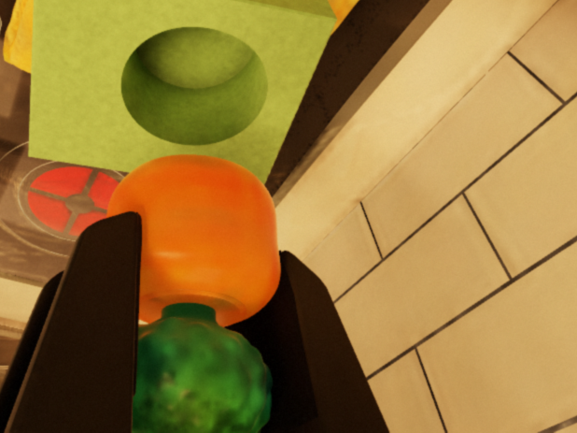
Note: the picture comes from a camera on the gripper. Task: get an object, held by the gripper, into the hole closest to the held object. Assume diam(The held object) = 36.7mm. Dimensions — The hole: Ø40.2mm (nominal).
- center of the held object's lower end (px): (192, 194)
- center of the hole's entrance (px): (194, 90)
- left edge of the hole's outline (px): (120, 89)
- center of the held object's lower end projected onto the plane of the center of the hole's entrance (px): (193, 110)

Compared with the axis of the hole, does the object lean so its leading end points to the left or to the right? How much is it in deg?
right, 0.8°

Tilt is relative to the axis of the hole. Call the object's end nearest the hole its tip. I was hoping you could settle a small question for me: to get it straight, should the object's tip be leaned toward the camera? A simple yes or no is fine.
No

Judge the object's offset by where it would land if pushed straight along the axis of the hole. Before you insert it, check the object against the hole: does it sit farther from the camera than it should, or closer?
Farther

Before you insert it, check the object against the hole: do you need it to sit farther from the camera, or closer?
Closer
